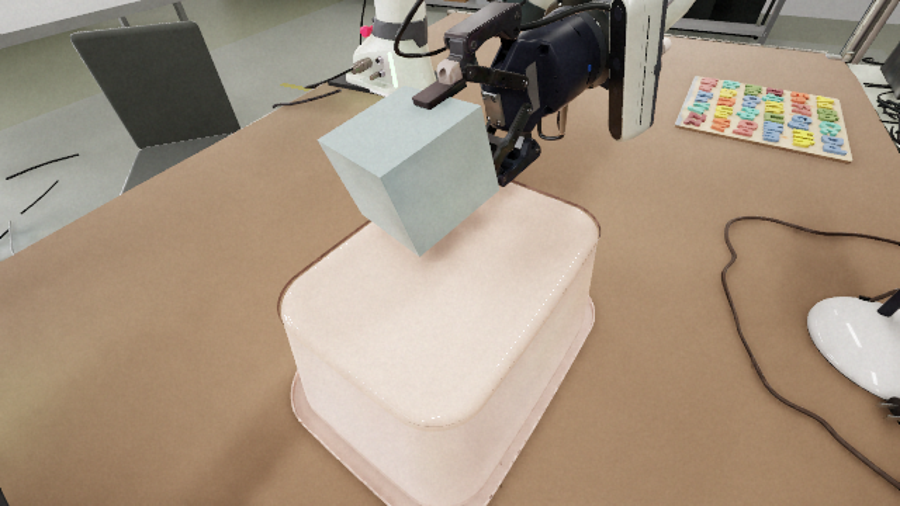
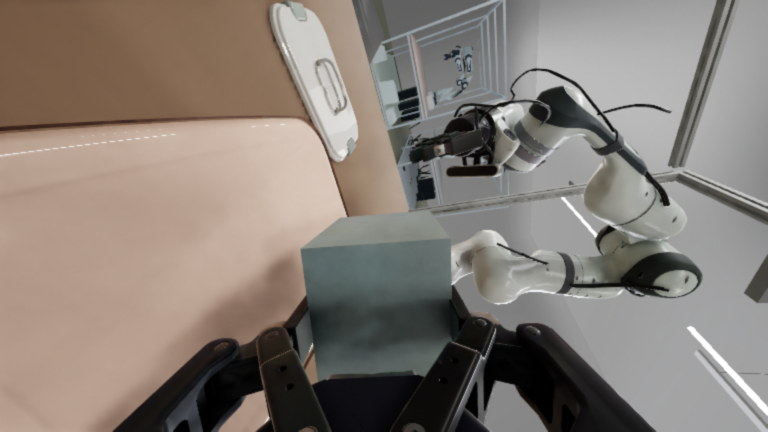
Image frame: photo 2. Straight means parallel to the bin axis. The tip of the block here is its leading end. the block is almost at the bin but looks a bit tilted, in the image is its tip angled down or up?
its tip is angled up.
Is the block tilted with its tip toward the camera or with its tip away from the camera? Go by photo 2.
It's tilted 15° with its tip toward the camera.
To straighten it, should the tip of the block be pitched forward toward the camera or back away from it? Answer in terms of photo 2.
The tip should be pitched back away from the camera.
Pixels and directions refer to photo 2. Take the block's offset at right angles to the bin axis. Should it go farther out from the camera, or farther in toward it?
Farther in toward the camera, 10.0 mm.
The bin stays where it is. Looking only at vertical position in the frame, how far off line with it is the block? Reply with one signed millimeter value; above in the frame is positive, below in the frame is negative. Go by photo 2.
-30.7 mm
